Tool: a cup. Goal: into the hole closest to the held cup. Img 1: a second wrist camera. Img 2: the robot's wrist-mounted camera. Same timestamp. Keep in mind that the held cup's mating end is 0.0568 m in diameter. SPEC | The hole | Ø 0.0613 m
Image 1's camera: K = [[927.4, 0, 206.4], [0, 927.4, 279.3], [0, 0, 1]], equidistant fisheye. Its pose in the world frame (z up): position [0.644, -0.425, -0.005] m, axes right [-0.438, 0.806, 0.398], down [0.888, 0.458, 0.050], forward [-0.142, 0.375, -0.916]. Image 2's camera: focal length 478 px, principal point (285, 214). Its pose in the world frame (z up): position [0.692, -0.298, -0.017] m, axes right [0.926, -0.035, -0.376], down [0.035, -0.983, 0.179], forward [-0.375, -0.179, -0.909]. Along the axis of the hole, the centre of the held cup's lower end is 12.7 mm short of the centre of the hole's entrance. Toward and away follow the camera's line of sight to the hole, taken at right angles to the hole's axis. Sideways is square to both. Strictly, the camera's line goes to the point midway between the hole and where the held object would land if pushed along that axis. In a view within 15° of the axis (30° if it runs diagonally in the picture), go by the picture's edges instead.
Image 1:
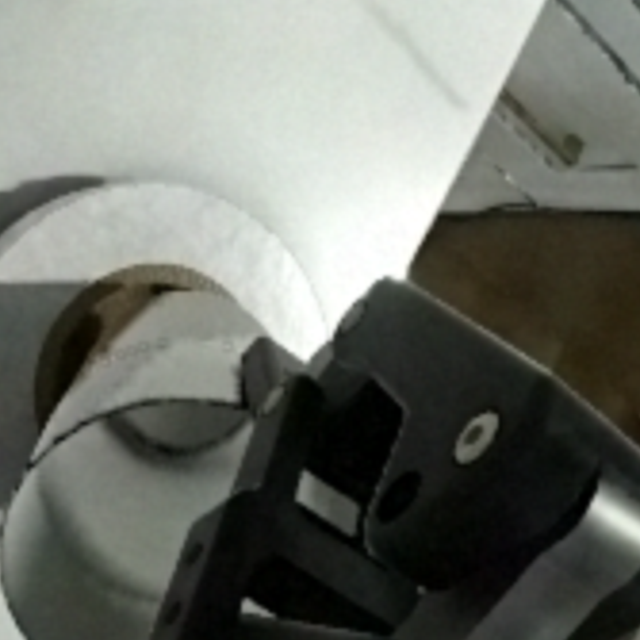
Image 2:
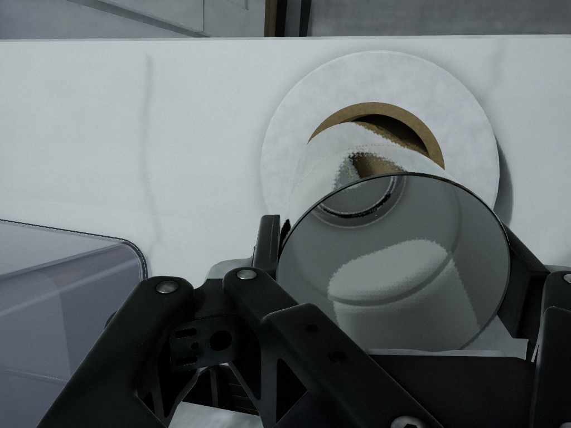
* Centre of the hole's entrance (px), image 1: (154, 389)
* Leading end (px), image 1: (185, 379)
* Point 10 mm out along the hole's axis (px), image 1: (167, 394)
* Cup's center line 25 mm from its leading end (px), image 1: (185, 416)
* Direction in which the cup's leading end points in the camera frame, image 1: [-0.03, -0.26, 0.96]
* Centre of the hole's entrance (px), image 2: (368, 175)
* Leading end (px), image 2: (350, 174)
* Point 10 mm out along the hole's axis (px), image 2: (363, 177)
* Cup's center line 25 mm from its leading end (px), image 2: (357, 192)
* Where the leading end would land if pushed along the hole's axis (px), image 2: (356, 172)
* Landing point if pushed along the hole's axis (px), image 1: (168, 373)
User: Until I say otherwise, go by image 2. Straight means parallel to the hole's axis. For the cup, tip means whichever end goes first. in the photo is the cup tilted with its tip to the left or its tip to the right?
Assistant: left
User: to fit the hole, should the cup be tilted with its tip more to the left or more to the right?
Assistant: right
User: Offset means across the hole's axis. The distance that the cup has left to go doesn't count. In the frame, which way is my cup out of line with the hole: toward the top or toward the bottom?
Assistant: top
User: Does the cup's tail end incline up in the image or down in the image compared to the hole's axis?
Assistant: Down
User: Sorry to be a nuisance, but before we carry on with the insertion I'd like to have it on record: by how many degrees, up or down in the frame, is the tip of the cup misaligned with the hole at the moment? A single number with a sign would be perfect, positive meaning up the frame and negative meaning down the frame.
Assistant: +12°
